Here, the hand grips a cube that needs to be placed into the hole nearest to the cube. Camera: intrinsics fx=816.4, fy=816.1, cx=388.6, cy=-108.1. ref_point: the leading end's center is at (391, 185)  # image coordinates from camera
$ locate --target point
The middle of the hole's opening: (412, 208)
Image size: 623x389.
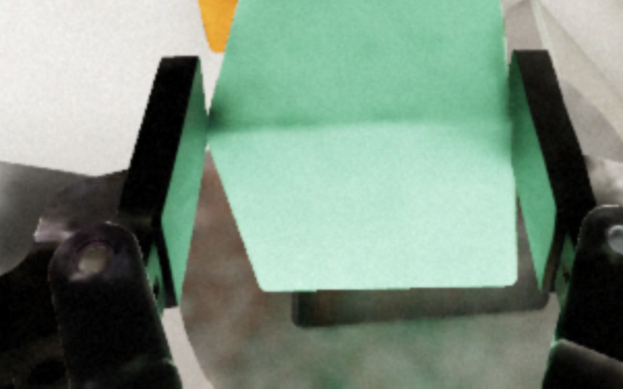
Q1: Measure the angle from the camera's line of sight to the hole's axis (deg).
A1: 31°
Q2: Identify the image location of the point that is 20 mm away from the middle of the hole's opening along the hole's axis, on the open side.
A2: (408, 165)
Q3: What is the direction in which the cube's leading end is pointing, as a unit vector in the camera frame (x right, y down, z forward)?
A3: [0.14, 0.79, 0.60]
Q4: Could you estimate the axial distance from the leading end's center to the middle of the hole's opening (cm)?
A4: 1.93 cm
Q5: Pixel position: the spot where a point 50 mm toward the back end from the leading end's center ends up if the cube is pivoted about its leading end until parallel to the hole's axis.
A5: (376, 53)
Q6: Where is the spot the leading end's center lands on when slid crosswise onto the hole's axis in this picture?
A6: (409, 166)
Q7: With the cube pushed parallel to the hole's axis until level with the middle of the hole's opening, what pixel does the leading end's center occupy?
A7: (395, 227)
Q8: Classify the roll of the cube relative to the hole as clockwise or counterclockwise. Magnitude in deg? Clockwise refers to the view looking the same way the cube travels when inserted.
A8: Clockwise, 5°
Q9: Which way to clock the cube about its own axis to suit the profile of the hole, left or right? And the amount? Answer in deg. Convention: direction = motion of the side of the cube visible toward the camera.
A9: Right, 5°
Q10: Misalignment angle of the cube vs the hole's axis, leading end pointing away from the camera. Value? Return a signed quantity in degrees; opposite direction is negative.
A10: -1
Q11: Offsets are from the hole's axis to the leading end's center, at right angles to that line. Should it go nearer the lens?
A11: No
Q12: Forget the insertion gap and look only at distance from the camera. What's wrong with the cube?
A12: Too close to the camera.
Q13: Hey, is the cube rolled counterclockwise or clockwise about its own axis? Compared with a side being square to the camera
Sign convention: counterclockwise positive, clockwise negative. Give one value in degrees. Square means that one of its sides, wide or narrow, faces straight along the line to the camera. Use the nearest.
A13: -14
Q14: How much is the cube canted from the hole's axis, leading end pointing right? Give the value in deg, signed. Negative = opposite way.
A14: 4
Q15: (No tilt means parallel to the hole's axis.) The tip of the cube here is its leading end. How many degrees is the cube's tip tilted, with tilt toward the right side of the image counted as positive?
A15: 4°
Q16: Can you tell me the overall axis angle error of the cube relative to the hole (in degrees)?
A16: 4°
